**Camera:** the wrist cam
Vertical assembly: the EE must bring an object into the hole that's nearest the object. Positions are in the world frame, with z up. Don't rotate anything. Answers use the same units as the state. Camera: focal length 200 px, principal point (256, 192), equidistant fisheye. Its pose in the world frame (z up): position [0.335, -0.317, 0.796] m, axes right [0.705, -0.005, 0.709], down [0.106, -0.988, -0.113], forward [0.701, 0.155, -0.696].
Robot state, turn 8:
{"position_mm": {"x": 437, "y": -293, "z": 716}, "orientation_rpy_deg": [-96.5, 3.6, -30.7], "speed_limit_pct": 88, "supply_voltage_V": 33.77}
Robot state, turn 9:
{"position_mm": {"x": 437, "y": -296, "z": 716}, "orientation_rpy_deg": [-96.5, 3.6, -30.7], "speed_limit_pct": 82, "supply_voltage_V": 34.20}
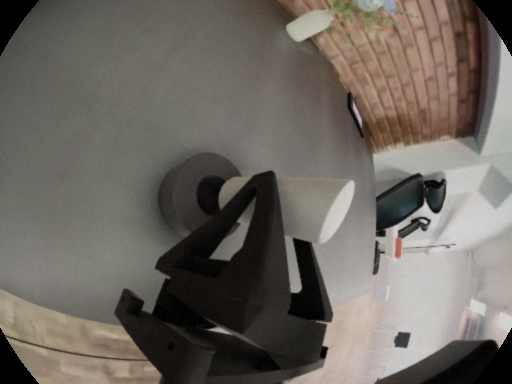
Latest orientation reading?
[-96.5, 3.6, -30.7]

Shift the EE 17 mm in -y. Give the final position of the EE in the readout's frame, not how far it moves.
{"x": 437, "y": -313, "z": 716}
